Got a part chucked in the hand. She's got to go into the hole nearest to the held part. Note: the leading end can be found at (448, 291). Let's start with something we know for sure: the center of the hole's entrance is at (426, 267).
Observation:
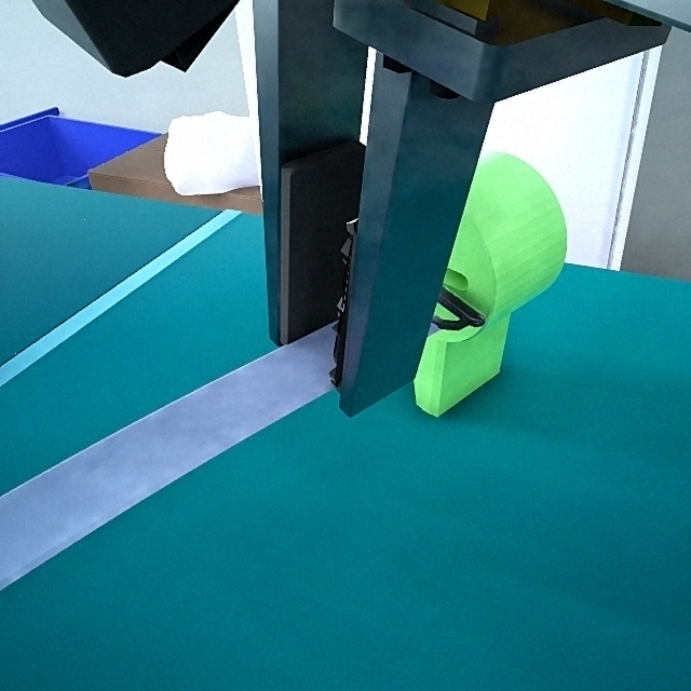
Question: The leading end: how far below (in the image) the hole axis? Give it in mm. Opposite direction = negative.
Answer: 8.5

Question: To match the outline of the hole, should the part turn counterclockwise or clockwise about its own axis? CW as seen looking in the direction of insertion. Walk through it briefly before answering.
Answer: Across its leading end, its midline runs from (411, 265) to (488, 320)
Matched to the hole, that would run from (410, 275) to (490, 310)
So it's rolled about 13° clockwise
=> Counterclockwise

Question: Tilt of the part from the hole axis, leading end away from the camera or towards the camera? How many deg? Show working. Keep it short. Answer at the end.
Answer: If it were straight, the part would be seen about 49° from end-on
It's seen about 49° from end-on
Its rear end leans 49 - 49 = 0°
=> 0°

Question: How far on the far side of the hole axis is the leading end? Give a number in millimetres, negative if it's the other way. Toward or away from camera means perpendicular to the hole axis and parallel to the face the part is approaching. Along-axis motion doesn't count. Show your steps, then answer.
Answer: Leading end at (448, 291), hole at (426, 267)
Gap along the axis ≈ 3.0 mm
Pushed straight in, it lands at (456, 287)
Its miss has a component of 16.5 px towards the camera
Scale that way ≈ 2.53 px/mm
Offset = 16.5 / 2.53 = 6.5 mm
=> -6.5
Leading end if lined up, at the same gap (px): (418, 271)
